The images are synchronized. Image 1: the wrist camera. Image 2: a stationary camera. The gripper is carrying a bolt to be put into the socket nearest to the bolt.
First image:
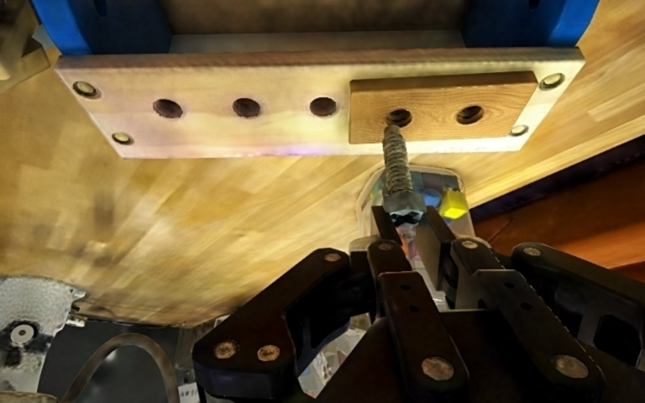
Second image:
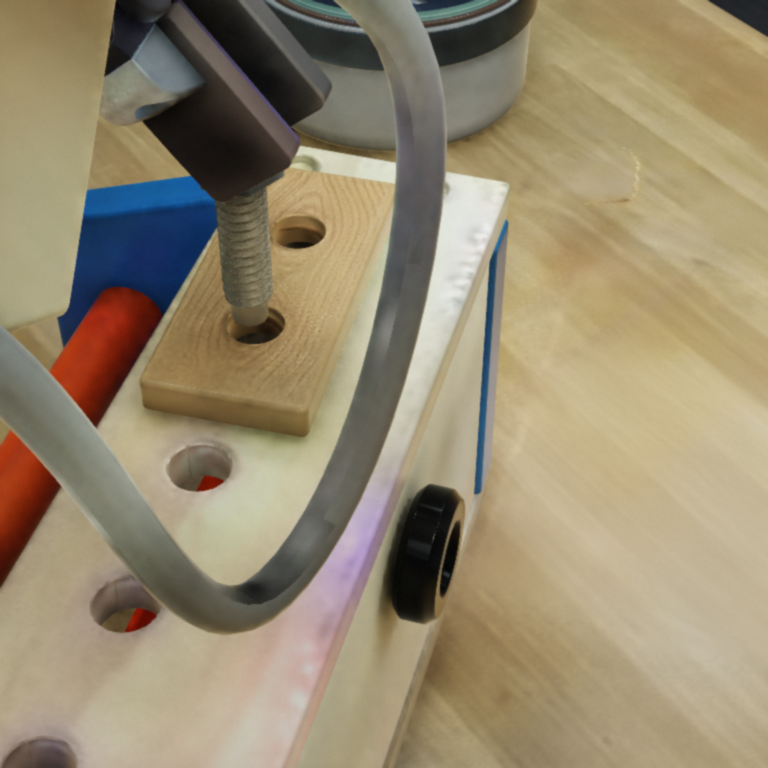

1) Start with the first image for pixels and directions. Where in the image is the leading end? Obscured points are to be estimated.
(391,129)
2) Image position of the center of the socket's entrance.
(398,119)
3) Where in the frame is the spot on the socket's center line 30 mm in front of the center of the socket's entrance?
(406,167)
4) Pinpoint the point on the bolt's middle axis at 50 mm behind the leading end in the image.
(403,217)
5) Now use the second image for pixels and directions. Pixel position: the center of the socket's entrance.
(255,324)
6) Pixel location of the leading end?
(250,316)
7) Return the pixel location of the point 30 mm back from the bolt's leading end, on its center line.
(242,213)
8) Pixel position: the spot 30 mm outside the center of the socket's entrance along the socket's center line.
(247,222)
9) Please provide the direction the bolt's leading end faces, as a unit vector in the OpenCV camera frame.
[0.00, 0.71, 0.70]
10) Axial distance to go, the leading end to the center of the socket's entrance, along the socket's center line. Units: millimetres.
6 mm
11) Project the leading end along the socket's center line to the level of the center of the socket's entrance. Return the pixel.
(251,335)
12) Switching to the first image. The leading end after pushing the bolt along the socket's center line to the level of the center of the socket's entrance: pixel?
(390,120)
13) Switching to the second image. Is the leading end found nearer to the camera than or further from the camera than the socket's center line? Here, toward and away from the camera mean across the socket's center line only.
Nearer
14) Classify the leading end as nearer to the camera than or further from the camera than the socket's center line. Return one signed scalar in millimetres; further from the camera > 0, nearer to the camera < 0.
-4
